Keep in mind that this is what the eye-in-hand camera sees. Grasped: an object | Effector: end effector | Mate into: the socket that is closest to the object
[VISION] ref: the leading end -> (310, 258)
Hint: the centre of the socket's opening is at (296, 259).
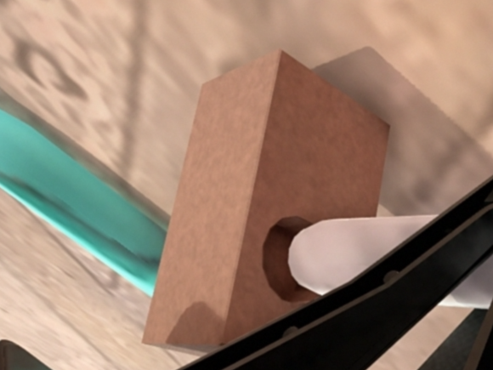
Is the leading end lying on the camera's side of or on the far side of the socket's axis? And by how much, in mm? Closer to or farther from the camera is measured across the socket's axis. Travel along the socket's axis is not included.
0 mm

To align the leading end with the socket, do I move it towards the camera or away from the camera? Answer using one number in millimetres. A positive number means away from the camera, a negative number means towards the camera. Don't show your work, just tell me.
0

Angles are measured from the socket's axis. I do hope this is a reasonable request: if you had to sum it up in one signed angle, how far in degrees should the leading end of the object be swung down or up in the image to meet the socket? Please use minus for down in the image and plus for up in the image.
-5°

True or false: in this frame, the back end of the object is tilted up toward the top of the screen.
False

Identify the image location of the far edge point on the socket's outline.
(328, 256)

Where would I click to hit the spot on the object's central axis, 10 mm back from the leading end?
(341, 258)

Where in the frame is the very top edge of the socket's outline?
(291, 215)

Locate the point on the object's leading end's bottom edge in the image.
(312, 289)

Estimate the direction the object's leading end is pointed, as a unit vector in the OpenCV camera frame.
[-0.75, -0.03, 0.66]

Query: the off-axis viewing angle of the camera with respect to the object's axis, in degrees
43

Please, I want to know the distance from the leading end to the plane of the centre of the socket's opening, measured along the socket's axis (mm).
5

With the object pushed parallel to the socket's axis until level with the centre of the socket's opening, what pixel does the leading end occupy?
(295, 259)

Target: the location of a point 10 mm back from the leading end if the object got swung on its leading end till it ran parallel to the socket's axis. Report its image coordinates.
(340, 254)

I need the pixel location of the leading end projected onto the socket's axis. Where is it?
(312, 258)
